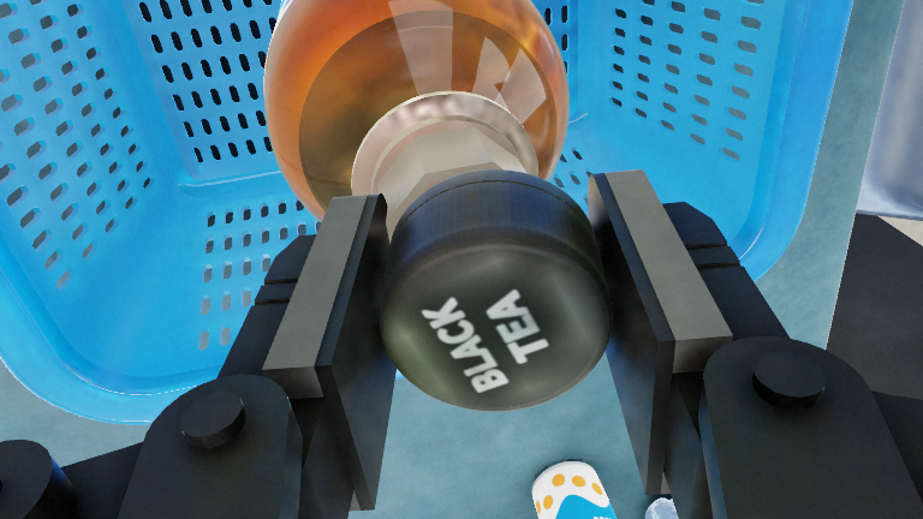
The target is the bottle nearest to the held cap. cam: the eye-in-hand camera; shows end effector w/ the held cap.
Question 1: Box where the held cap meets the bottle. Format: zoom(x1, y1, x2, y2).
zoom(340, 40, 670, 370)
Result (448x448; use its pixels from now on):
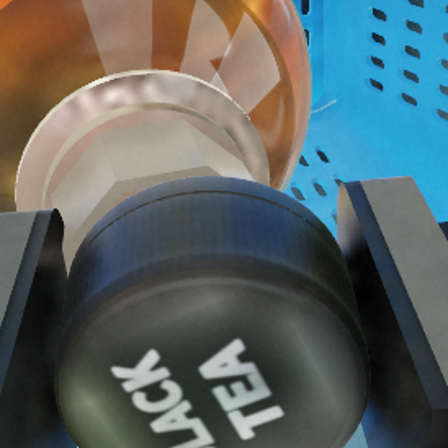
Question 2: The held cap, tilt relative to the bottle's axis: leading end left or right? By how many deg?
Right, 11.4°
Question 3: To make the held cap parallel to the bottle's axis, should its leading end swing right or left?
Left
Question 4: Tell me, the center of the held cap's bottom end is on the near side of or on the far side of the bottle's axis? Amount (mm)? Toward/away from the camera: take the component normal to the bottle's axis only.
Far side, 3.0 mm
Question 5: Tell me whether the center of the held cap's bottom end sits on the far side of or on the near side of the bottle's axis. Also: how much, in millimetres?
Far side, 3.0 mm
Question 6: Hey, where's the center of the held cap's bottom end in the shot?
(207, 301)
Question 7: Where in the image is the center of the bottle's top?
(171, 269)
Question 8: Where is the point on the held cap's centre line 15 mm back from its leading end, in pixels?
(211, 392)
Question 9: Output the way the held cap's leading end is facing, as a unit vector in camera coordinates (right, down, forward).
[0.02, -0.56, 0.83]
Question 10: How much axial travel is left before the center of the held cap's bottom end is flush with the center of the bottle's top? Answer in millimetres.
3.8 mm
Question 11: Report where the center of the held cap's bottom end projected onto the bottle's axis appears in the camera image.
(178, 287)
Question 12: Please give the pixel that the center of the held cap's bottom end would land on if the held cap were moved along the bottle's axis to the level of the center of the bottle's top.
(200, 283)
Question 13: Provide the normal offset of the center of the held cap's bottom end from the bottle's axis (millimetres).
3.8 mm
